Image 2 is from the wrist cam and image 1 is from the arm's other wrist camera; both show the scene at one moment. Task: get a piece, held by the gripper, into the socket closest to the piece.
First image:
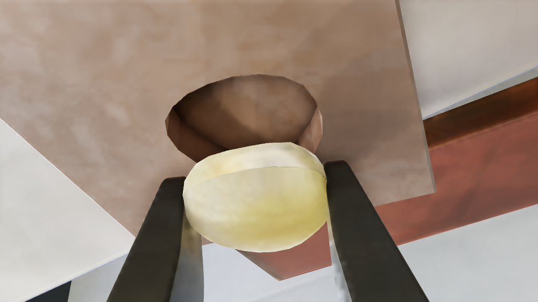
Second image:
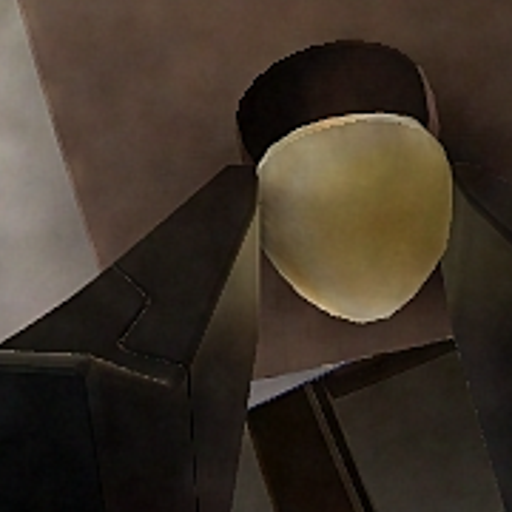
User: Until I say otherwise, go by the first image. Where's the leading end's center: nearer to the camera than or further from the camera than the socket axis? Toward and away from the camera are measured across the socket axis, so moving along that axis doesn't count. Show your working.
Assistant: The first image: leading end at (263, 173), socket at (251, 136)
The second image: leading end at (356, 196), socket at (343, 151)
Let g be the gap along the axis, d the offset away from the first image's camera, and s the offset to the right in the first image
s ≈ 1.7 mm
In the first image it looks 6.6 mm out along the axis: 0.76 g + 0.65 d - 0.01 s = 6.6
In the second image it looks 6.0 mm out along the axis: 0.33 g + 0.87 d + 0.36 s = 6.0
Solving: g = 5.0 mm, d = 4.3 mm
=> Further

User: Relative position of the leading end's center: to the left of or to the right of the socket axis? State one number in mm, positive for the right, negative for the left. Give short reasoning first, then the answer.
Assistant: Leading end at (263, 173), socket at (251, 136)
Gap along the axis ≈ 5.1 mm
Pushed straight in, it lands at (261, 151)
Its miss has a component of 9.7 px to the right
Scale that way ≈ 5.59 px/mm
Offset = 9.7 / 5.59 = 1.7 mm
=> 1.7

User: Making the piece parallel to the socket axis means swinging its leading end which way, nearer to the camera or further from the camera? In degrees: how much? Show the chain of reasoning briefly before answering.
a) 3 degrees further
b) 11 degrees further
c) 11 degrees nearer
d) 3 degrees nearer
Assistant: If it were straight, the piece would be seen about 54° from end-on
It's seen about 65° from end-on
Its back end leans 65 - 54 = 11° further from the camera, so its leading end points nearer to the camera
=> b
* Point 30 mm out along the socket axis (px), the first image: (258, 298)
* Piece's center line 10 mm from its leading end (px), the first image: (267, 227)
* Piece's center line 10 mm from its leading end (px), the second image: (364, 242)
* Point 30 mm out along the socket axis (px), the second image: (371, 247)
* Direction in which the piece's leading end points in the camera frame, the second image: [-0.03, -0.44, 0.90]
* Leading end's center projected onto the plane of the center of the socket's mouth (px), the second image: (352, 182)
